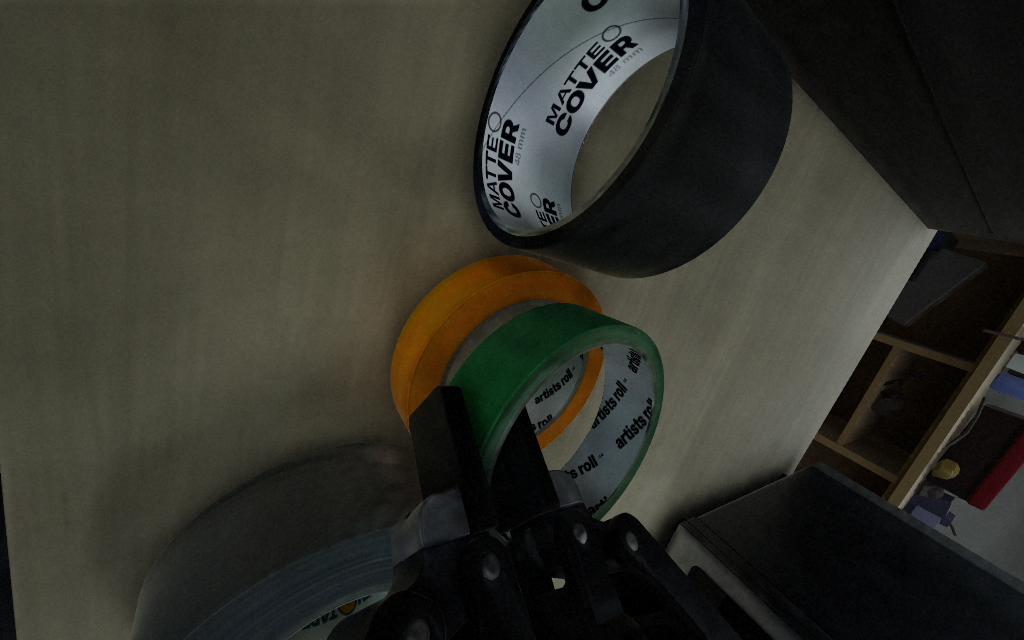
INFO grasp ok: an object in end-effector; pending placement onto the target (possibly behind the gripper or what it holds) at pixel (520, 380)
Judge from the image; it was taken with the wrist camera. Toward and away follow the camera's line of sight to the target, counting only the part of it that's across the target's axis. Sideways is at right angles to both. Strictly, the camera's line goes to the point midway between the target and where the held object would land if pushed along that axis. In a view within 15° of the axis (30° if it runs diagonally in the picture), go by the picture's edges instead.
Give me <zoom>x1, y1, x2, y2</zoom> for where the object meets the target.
<zoom>320, 140, 740, 560</zoom>
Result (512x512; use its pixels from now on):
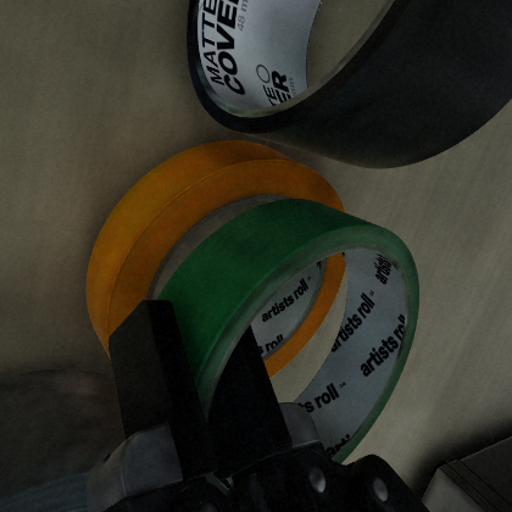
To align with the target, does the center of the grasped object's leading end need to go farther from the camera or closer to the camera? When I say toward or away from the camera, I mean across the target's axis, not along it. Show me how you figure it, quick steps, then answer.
Leading end at (264, 334), target at (244, 293)
Gap along the axis ≈ 28.6 mm
Pushed straight on, it lands at (220, 289)
Its miss has a component of 20.5 px closer to the camera
Scale that way ≈ 1.87 px/mm
Offset = 20.5 / 1.87 = 11.0 mm
So: Farther
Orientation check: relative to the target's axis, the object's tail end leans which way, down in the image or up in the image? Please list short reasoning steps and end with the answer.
Leading end at (264, 334)
20 mm back along its center line: (307, 367)
If it were straight, that would be at (303, 373)
The difference has a component of 7.3 px up in the image
At about 3.49 px/mm, that's 7.3 / 3.49 = 2.1 mm
Its tail end leans asin(2.1 / 20) = 6° that way, so its leading end points down in the image
So: Up
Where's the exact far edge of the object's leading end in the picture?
(319, 386)
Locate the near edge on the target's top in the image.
(159, 208)
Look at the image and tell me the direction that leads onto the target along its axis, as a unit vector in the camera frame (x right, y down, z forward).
[-0.52, -0.39, 0.76]
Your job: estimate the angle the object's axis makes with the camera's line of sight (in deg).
52
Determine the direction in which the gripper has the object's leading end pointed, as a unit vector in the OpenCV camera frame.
[-0.58, -0.31, 0.75]
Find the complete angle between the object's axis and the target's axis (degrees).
6
